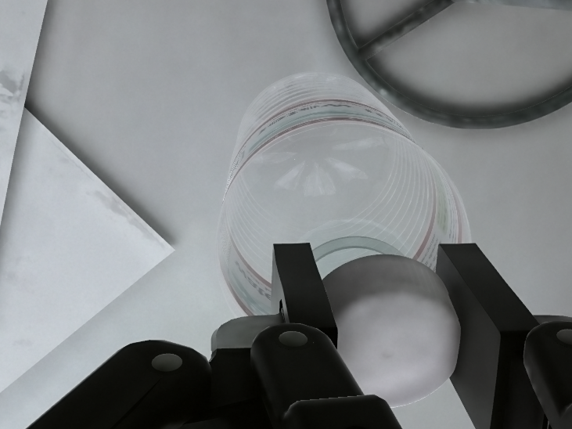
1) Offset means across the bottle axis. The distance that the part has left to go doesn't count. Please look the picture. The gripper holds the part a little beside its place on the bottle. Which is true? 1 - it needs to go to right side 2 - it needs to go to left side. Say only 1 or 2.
2
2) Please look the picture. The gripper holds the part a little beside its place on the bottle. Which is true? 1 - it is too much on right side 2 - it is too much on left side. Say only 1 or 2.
1
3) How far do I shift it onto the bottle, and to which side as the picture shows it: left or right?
3.5 mm to the left
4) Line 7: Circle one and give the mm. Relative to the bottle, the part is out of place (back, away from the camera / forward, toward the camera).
Forward, toward the camera, 2.1 mm
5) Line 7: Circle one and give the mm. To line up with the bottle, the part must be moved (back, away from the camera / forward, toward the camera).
Back, away from the camera, 2.1 mm
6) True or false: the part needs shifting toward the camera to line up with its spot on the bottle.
False
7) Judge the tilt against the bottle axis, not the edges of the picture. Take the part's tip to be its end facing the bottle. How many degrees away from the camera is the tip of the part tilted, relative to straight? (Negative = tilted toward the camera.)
-14°
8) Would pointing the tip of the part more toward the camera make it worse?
Yes
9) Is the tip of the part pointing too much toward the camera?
Yes
